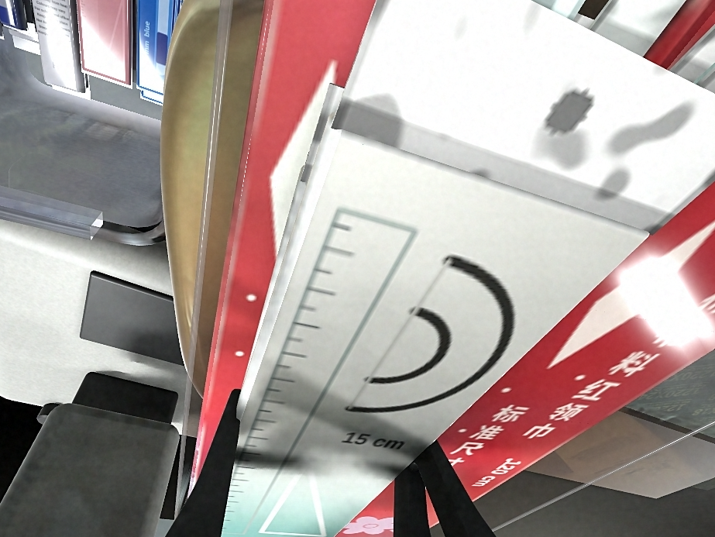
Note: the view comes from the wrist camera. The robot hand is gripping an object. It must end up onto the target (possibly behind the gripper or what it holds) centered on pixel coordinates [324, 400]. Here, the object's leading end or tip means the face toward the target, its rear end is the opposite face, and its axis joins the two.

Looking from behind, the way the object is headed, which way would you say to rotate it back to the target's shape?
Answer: Counterclockwise.

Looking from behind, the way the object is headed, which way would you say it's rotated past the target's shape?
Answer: Clockwise.

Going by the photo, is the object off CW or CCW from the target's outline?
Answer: It's off 1.7° CW.

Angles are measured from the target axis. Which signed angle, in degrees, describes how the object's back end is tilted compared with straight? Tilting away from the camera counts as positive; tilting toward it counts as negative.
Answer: -2.2°

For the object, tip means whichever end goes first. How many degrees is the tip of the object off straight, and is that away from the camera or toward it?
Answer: 2.2°, away from the camera

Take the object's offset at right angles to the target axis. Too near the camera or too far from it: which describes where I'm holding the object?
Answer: Too near the camera.

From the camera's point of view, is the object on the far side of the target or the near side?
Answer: The near side

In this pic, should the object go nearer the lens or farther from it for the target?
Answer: Farther
